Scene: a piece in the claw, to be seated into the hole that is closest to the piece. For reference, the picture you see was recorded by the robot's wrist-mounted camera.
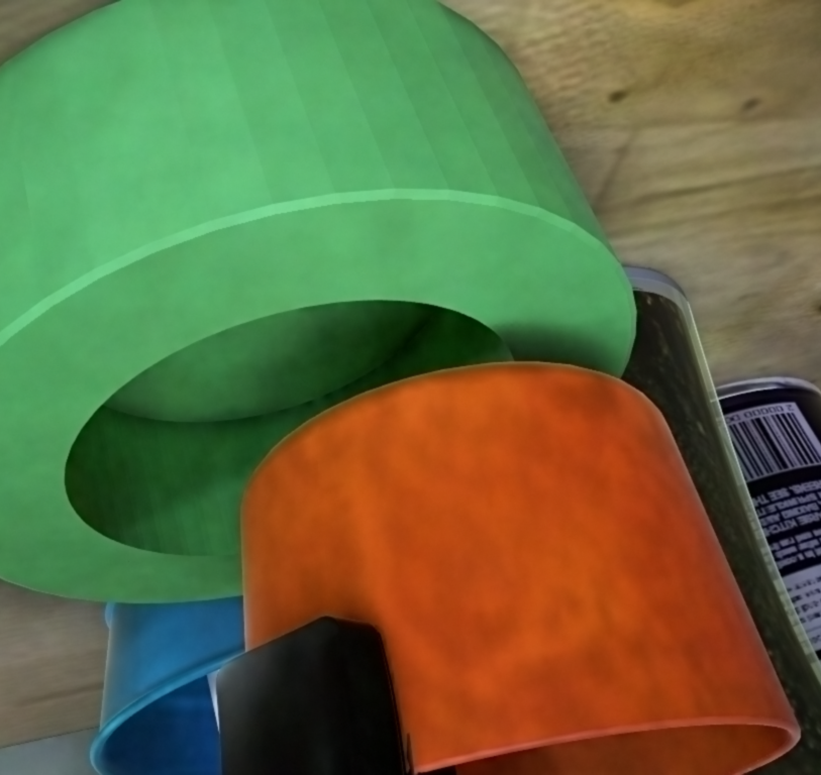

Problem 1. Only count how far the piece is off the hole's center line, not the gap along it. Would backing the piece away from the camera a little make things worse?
Yes
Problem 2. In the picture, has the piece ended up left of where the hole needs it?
No
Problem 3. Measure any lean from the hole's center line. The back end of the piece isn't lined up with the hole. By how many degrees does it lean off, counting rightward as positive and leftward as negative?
-7°
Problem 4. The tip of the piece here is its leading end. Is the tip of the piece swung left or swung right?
It's swung right.
